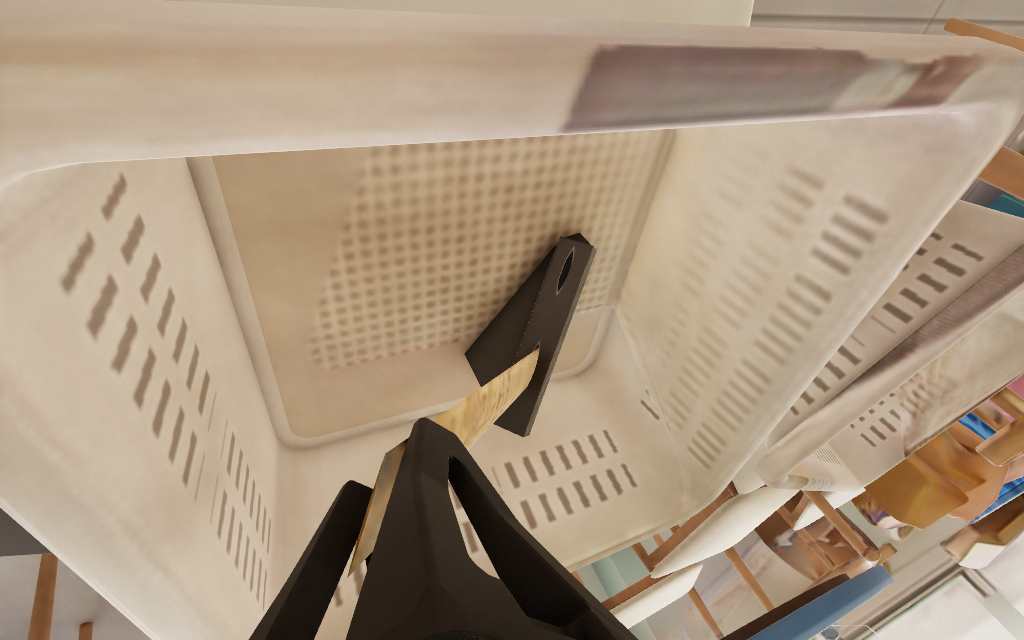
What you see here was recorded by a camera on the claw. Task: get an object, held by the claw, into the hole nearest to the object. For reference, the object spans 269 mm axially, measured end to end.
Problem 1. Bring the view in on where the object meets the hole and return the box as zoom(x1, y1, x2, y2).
zoom(460, 290, 570, 400)
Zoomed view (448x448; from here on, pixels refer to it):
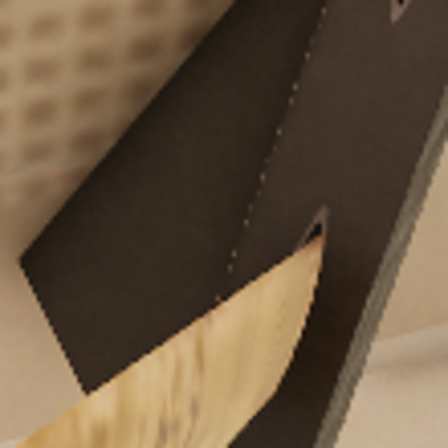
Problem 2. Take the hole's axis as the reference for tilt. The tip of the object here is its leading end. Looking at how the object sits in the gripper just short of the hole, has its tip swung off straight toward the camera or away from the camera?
Its tip has swung 8.3° away from the camera.
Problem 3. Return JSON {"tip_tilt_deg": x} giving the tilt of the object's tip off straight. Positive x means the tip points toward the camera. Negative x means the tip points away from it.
{"tip_tilt_deg": -8.3}
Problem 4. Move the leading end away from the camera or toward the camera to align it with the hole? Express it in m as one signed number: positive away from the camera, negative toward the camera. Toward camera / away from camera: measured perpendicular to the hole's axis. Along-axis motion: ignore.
0.0031
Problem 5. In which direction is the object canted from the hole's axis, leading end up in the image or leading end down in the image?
Up
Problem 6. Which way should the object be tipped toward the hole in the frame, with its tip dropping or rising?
dropping
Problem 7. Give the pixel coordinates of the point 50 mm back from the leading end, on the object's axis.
(252, 356)
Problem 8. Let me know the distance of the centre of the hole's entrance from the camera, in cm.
39.2 cm
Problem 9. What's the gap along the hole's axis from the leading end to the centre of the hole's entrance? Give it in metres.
Can't tell exactly at this size: probably 0.0000 to 0.0330 m. A closer look would settle it.
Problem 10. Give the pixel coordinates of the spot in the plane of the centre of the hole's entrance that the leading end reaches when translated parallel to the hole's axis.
(304, 316)
